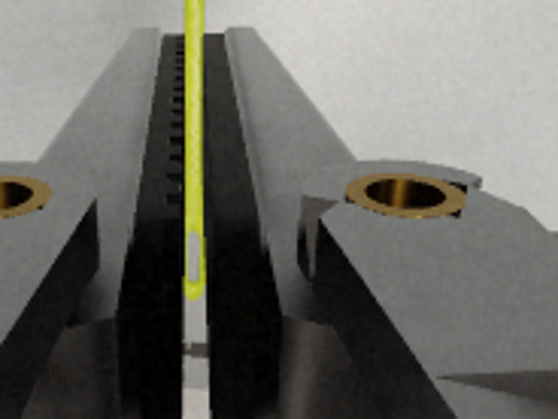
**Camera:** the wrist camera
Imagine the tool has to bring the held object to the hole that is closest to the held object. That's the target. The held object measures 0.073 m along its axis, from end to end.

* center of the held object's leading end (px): (192, 299)
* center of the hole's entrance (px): (199, 349)
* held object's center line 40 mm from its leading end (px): (193, 42)
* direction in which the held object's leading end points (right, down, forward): [0.01, 0.91, 0.42]
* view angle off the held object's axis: 61 deg
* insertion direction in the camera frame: [-0.09, 0.90, 0.42]
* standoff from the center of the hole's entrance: 6.6 mm
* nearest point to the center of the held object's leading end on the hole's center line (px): (204, 313)
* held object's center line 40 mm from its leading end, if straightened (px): (224, 43)
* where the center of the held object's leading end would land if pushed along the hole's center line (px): (188, 335)
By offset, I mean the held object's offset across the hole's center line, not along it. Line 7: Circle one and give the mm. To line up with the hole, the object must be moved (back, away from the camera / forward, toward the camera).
Forward, toward the camera, 3.8 mm
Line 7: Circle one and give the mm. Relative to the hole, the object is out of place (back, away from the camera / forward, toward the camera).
Back, away from the camera, 3.8 mm
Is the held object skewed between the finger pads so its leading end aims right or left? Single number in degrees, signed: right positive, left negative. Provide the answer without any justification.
0
